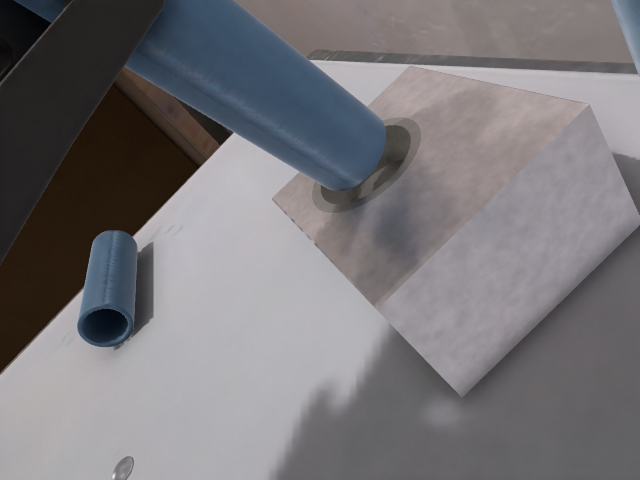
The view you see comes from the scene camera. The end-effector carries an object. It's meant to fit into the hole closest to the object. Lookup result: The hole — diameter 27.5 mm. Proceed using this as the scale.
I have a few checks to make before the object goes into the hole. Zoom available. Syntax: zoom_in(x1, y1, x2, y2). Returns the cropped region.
zoom_in(130, 0, 460, 330)
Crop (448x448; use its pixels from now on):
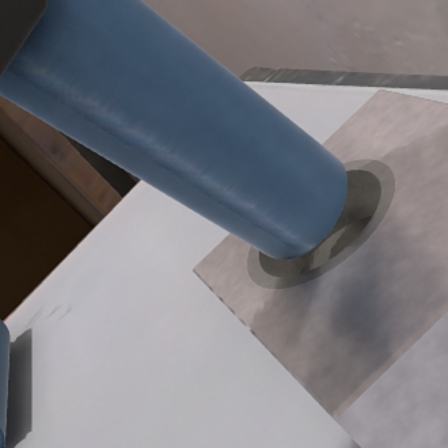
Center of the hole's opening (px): [317, 221]
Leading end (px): [300, 205]
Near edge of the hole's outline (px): [341, 251]
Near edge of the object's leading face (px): [328, 235]
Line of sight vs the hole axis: 61°
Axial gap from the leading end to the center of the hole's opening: 5.4 mm
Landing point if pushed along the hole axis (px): [316, 225]
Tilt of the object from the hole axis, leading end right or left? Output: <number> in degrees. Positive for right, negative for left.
12
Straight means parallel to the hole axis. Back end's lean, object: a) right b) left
b
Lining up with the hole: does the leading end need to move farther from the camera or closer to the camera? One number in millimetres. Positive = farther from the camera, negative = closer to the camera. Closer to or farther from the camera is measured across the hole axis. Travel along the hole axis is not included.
0.8
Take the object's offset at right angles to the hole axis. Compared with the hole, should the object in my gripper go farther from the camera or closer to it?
It should go farther from the camera.
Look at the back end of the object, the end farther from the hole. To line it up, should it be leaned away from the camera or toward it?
Away
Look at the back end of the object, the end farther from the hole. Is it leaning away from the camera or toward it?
Toward it
